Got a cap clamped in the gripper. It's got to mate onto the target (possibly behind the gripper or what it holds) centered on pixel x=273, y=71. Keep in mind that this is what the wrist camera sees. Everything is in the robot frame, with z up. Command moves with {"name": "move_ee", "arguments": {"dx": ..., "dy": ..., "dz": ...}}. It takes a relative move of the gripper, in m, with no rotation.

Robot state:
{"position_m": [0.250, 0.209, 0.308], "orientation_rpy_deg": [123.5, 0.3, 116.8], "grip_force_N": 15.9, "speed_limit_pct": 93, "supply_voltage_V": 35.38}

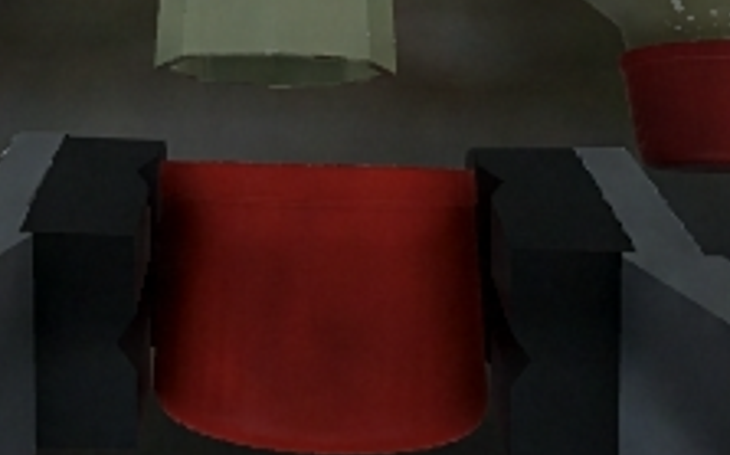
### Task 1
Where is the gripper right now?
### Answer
[0.250, 0.209, 0.308]
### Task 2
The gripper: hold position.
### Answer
{"name": "move_ee", "arguments": {"dx": 0.000, "dy": 0.000, "dz": 0.000}}
